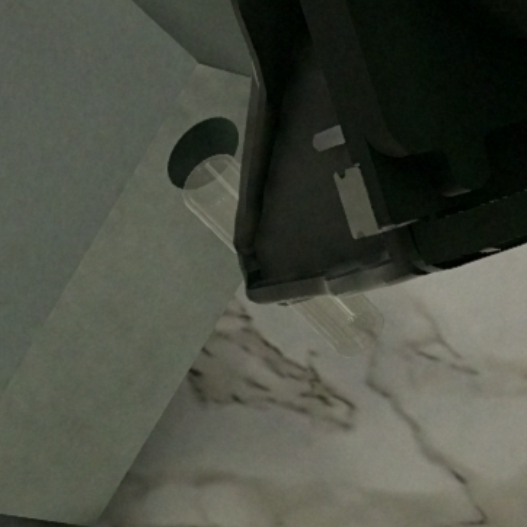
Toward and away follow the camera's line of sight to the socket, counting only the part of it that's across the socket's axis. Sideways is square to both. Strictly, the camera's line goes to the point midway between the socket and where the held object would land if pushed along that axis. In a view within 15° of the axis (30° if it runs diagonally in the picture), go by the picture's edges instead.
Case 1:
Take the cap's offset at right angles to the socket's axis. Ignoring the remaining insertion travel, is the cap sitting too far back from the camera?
No.

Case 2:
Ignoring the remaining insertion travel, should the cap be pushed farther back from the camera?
Yes.
